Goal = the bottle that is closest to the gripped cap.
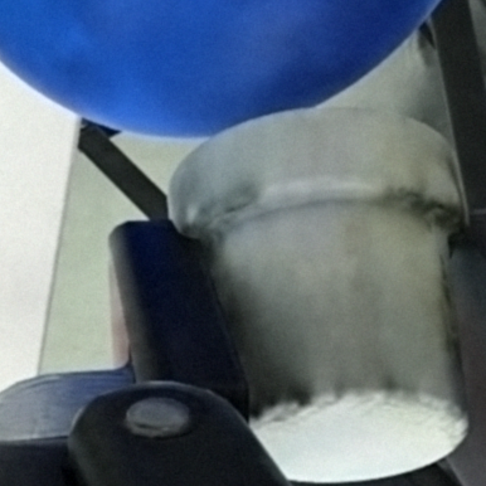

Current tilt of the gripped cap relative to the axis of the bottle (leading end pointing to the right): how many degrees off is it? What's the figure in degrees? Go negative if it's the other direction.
0
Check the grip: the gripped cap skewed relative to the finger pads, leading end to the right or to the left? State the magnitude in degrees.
Right, 1°
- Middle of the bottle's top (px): (241, 95)
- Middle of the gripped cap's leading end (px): (310, 179)
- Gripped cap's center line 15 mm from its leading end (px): (332, 332)
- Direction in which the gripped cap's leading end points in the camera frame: [0.01, -0.84, 0.55]
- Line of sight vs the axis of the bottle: 57°
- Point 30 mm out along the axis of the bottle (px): (276, 394)
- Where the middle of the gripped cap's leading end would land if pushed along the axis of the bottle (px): (297, 88)
